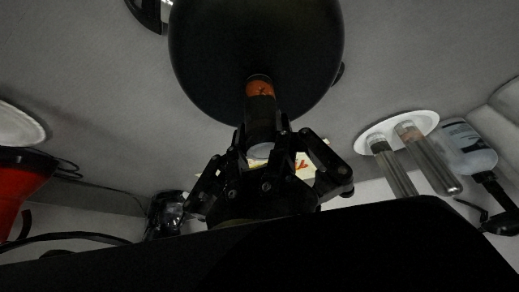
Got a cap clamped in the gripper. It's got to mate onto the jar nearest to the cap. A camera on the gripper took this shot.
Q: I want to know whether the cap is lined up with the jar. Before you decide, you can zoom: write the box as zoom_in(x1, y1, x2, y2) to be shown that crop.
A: zoom_in(220, 80, 320, 180)
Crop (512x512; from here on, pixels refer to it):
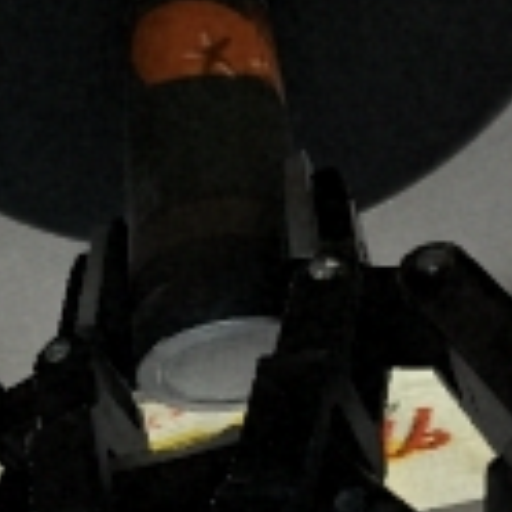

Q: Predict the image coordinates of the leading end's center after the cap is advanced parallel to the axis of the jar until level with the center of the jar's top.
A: (224, 302)

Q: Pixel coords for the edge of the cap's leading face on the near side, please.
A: (221, 265)

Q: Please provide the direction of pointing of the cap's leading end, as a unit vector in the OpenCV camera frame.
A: [-0.12, -0.87, 0.48]

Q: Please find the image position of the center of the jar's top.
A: (223, 295)

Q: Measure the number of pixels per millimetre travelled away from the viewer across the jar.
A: 2.8

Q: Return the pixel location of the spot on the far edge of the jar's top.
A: (229, 347)

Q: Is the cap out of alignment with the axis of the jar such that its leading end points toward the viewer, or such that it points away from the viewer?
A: Toward

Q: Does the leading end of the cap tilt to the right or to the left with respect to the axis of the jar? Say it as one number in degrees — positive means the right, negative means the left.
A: -2

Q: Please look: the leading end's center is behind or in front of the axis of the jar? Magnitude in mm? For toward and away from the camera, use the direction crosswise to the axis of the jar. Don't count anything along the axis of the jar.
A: Behind, 2.3 mm

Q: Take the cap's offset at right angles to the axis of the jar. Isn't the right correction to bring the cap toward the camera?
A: Yes

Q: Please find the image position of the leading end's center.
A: (226, 317)

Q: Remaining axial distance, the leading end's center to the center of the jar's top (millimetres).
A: 4.0 mm

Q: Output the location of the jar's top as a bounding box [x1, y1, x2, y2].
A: [129, 233, 316, 348]
